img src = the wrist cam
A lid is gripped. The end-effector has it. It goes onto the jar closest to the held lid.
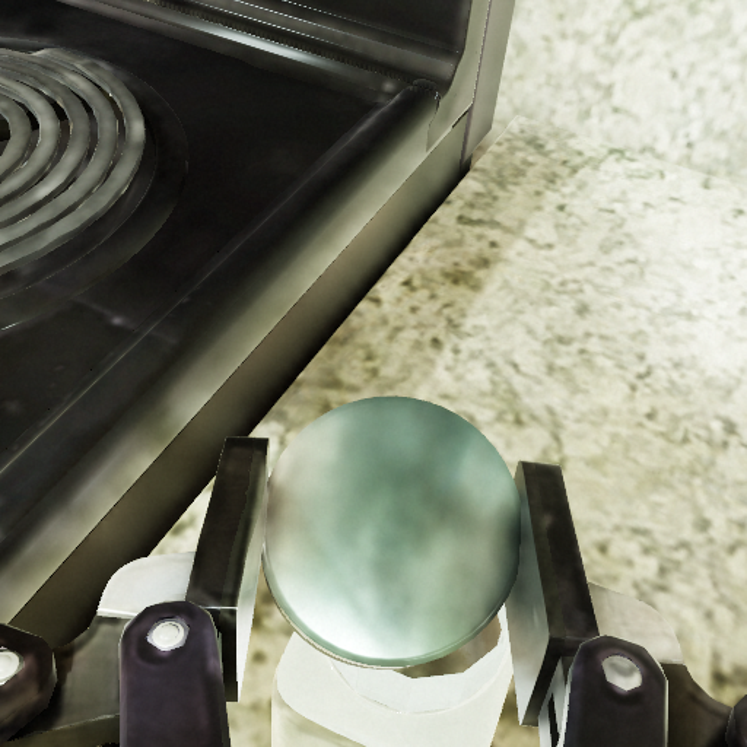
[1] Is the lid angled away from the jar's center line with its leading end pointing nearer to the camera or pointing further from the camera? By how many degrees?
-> 23.7° further
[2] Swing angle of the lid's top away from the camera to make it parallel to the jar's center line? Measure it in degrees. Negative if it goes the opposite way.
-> 23.7
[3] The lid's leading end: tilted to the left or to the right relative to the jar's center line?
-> Left
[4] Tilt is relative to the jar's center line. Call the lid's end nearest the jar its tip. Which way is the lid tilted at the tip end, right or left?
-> Left
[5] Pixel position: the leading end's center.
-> [384, 537]
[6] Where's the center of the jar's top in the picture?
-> [419, 587]
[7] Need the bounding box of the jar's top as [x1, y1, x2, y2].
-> [321, 505, 518, 684]
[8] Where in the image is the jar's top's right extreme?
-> [519, 607]
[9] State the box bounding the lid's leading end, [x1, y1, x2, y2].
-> [261, 417, 506, 669]
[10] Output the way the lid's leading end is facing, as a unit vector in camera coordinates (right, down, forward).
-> [-0.05, 0.33, 0.94]
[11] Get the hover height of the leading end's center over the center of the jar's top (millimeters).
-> 16.8
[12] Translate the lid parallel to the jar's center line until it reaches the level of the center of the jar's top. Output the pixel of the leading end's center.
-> [377, 583]
